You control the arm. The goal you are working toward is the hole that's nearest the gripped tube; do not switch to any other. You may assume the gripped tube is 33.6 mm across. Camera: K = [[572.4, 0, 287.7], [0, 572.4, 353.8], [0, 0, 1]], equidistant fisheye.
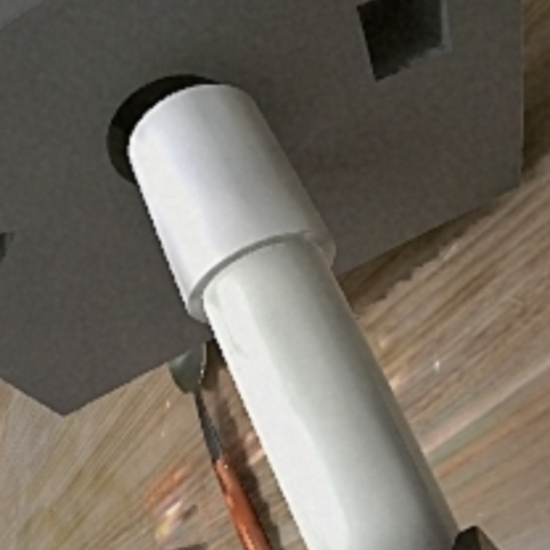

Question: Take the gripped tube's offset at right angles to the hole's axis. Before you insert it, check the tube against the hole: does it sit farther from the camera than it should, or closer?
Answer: Closer

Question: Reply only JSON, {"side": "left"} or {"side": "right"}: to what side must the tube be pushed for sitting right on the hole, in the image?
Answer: {"side": "left"}

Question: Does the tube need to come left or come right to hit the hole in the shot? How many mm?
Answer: Left, 4 mm

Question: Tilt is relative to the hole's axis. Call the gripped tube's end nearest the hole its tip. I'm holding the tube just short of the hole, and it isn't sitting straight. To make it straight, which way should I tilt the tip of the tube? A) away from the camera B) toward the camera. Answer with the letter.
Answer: A
